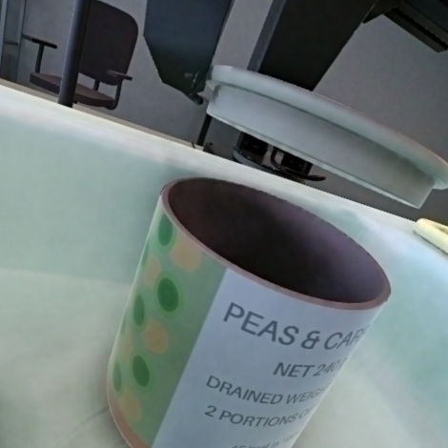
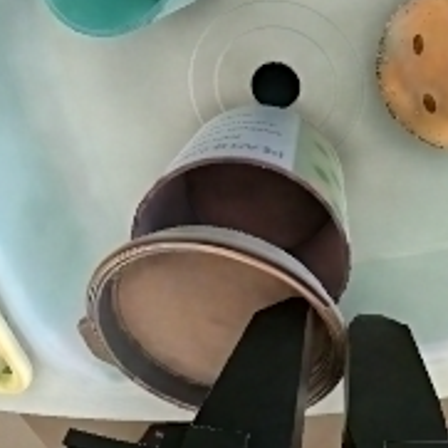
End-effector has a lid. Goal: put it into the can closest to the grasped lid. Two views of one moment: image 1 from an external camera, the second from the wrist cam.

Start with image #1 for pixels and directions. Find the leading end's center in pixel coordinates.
[309, 160]
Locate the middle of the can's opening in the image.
[279, 226]
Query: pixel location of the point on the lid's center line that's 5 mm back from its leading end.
[317, 142]
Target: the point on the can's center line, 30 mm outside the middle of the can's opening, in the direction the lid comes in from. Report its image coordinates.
[329, 118]
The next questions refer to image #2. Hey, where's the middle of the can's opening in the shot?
[236, 263]
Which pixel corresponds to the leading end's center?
[218, 321]
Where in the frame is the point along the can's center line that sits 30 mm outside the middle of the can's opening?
[214, 336]
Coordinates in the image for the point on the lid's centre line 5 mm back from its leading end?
[214, 335]
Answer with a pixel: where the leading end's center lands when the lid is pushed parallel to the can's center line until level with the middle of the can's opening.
[231, 278]
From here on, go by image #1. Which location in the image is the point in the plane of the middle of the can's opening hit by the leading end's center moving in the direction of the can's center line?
[281, 220]
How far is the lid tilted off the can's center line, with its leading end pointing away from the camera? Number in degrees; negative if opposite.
-6
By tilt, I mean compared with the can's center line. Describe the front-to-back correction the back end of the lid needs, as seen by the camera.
Leaning toward the camera
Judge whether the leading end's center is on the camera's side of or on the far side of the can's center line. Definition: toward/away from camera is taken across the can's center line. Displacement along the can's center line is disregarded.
Far side
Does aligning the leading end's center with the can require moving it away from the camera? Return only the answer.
No
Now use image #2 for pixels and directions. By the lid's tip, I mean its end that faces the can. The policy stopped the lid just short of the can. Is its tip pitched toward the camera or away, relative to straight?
Its tip is pitched toward the camera.
